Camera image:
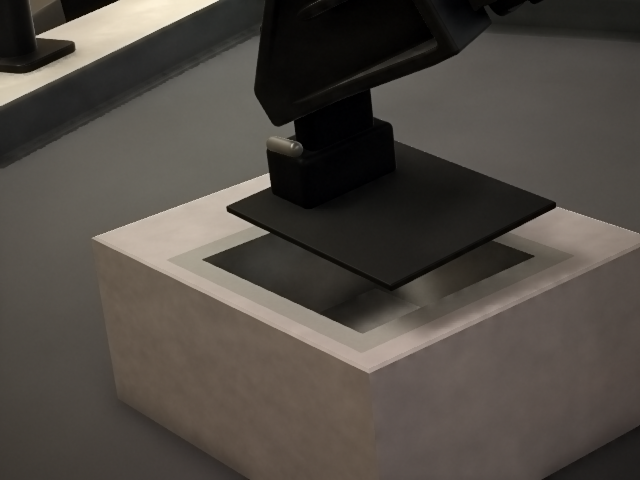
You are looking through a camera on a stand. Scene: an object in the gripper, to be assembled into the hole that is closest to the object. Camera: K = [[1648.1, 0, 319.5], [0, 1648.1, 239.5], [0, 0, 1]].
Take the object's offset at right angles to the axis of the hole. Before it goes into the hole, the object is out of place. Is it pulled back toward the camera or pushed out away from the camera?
Pulled back
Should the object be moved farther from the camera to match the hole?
Yes
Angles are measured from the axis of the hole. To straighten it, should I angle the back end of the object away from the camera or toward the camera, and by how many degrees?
Away from the camera, 4 degrees
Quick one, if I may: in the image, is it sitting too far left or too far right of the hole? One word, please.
right
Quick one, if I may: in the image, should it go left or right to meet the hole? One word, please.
left
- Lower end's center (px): (388, 210)
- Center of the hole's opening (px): (364, 257)
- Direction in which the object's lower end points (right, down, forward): [0.11, 0.88, 0.46]
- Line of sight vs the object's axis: 63 deg
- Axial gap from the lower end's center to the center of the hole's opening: 14.9 mm
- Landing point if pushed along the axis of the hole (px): (392, 259)
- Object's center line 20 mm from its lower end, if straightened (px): (381, 142)
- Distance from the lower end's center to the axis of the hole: 8.2 mm
